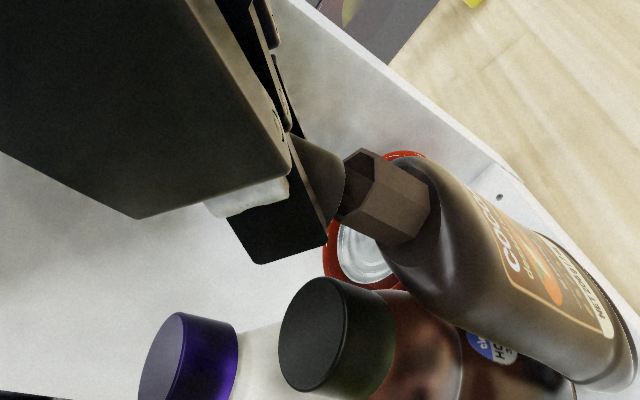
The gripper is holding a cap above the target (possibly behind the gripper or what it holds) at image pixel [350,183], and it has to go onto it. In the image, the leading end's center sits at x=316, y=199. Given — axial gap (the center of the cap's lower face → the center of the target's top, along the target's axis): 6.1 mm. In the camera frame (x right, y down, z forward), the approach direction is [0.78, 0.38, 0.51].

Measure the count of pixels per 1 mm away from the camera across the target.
1.8
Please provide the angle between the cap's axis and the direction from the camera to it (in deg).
65°
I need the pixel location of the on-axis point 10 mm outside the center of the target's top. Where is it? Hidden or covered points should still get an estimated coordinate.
x=325, y=170
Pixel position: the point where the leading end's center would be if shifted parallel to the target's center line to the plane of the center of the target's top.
x=331, y=206
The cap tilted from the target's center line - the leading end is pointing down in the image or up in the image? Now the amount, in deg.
Up, 4°
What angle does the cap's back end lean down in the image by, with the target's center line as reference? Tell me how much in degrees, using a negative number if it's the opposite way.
4
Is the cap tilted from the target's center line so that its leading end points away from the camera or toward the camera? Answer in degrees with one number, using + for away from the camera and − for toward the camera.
-4
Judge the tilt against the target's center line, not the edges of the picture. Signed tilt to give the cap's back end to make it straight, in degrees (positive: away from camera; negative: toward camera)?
-4°
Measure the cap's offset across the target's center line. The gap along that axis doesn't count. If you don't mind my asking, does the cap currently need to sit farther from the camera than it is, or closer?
closer
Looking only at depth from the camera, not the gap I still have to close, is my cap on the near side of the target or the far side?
It's on the far side.
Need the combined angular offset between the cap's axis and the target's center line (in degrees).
6°
